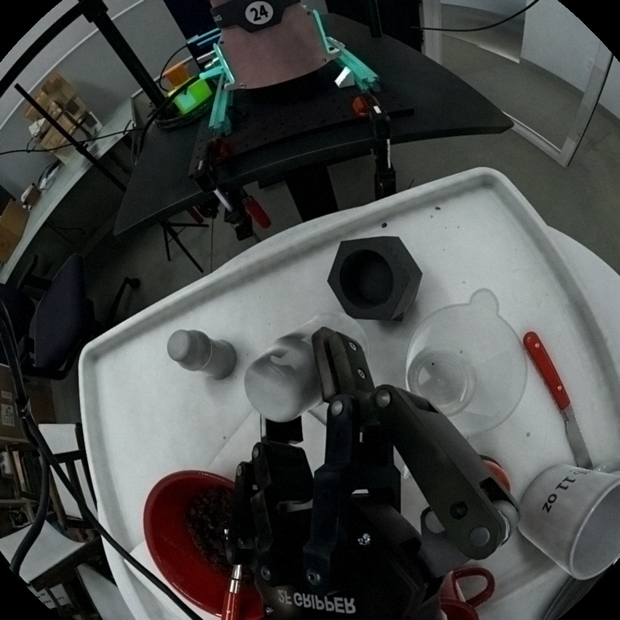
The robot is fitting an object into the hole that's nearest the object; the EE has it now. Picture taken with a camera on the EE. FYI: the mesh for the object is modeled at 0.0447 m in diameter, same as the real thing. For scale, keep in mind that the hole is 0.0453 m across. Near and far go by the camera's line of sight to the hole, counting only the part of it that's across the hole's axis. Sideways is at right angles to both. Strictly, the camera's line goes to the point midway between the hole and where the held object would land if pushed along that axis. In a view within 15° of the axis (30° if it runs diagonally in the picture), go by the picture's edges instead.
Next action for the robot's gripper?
Tilt the object's back end 10° away from the camera, pivoting on its leading end. Move the object 32.7 mm up in the image and 12.2 mm toward the camera. Then slide it straight in.
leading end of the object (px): (335, 345)
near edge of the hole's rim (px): (390, 267)
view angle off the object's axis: 30°
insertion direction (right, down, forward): [0.62, -0.22, 0.75]
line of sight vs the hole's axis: 29°
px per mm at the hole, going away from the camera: 1.2
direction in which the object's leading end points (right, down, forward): [0.48, -0.19, 0.86]
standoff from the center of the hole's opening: 48.0 mm
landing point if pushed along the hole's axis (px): (369, 325)
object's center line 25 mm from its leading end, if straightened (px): (310, 359)
